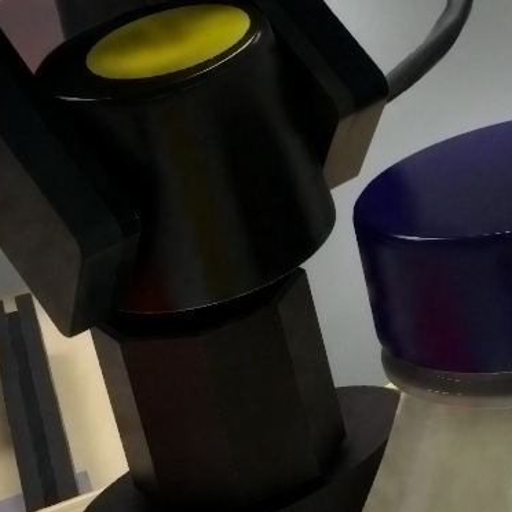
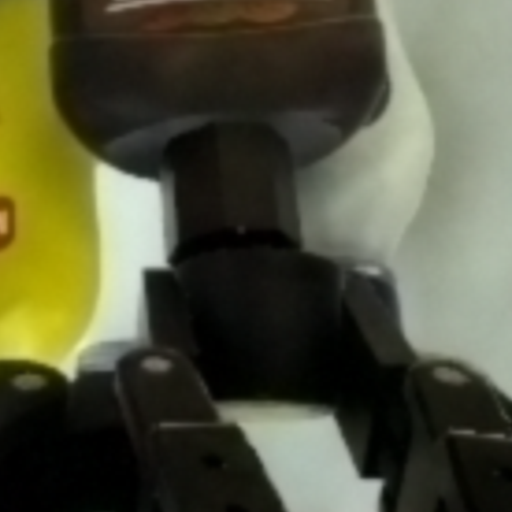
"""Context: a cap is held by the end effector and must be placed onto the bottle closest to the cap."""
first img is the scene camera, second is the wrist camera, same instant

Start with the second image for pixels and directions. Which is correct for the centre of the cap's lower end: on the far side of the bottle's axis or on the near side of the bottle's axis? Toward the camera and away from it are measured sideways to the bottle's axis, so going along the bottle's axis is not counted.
Near side
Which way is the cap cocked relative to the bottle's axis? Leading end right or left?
Right
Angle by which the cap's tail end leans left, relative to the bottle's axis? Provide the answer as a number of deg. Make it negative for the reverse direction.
5
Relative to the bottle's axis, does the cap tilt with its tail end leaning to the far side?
Yes
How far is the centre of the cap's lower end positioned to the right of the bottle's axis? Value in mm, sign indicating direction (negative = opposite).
4
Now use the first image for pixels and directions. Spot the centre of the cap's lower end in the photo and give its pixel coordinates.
x=206, y=245
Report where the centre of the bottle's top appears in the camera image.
x=196, y=295
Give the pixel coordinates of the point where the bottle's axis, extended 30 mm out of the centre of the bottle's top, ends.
x=133, y=58
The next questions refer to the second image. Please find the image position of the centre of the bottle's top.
x=233, y=254
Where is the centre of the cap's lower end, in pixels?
x=256, y=274
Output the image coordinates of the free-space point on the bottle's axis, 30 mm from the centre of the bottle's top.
x=248, y=407
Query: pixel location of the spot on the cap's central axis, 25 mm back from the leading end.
x=258, y=405
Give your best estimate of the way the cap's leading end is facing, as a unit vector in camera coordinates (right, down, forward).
[0.04, -0.96, 0.29]
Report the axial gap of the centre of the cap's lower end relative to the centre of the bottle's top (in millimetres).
5 mm
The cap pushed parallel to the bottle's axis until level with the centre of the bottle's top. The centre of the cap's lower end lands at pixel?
x=254, y=251
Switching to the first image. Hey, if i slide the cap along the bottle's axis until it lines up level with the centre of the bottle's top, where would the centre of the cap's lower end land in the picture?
x=216, y=281
